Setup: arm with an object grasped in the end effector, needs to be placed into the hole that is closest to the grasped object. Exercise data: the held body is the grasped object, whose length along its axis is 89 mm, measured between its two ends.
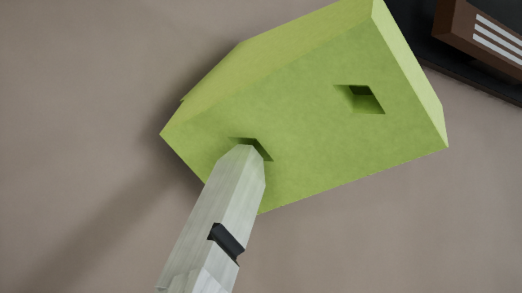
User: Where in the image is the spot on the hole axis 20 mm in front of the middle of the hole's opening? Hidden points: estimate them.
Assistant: (234,188)
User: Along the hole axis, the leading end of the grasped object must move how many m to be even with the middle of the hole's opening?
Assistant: 0.003 m
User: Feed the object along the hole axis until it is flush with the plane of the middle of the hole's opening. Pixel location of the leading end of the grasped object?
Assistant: (252,145)
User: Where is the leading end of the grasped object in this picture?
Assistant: (250,151)
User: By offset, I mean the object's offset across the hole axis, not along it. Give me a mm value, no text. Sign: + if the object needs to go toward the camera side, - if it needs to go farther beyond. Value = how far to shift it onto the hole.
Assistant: -2
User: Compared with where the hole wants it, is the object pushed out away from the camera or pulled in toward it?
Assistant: Pulled in
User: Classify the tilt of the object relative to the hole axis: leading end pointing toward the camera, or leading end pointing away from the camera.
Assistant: away
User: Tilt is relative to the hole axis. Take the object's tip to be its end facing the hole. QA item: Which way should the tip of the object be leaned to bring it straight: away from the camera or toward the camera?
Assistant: The tip should be leaned 3° toward the camera.
